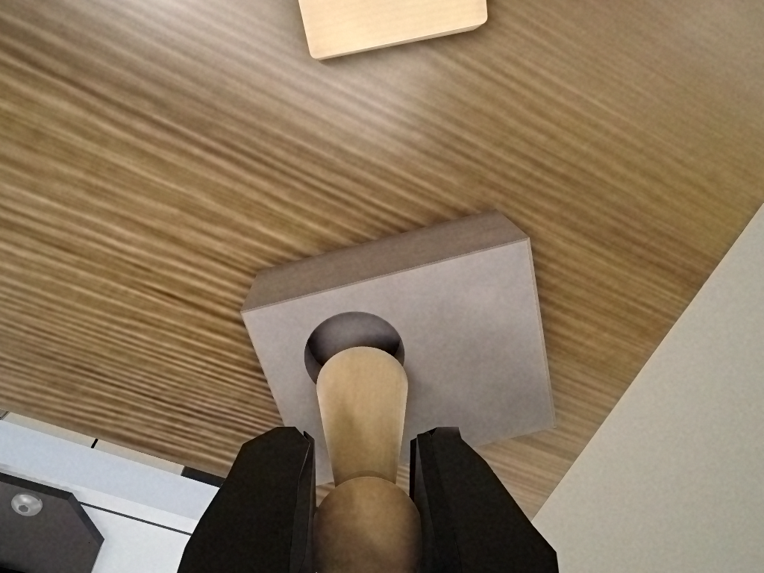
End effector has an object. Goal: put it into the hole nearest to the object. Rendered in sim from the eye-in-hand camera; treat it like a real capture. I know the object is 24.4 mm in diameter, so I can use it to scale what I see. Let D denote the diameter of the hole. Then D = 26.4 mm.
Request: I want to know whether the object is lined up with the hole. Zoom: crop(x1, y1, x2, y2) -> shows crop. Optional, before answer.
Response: crop(160, 143, 590, 573)
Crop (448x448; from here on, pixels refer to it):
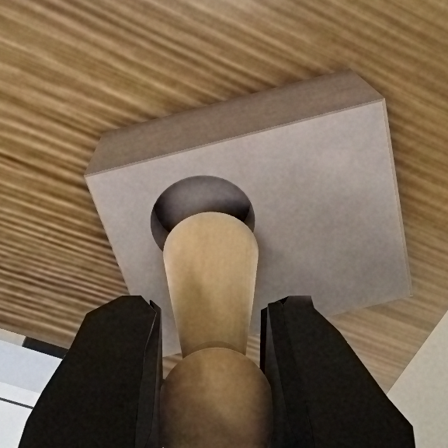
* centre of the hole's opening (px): (203, 223)
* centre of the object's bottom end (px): (210, 253)
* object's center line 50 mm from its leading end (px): (215, 410)
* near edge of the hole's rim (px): (200, 175)
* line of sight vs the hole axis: 29 degrees
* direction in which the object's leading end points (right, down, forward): [-0.05, -0.36, 0.93]
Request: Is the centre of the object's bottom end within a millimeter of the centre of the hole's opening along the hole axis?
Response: yes
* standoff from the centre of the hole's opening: 1 mm
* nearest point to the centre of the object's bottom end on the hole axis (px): (203, 224)
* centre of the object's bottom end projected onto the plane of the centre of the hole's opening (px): (210, 252)
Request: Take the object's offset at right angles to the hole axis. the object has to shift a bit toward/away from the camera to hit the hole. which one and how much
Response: toward, 9 mm
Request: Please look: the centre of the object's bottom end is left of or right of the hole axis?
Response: right
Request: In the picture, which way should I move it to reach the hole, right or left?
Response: left
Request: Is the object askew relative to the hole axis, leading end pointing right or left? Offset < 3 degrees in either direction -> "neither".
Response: neither
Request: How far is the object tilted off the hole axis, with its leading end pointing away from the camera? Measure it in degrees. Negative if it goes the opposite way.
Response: 1
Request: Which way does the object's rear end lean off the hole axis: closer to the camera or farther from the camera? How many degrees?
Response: closer, 1 degree
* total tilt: 1 degree
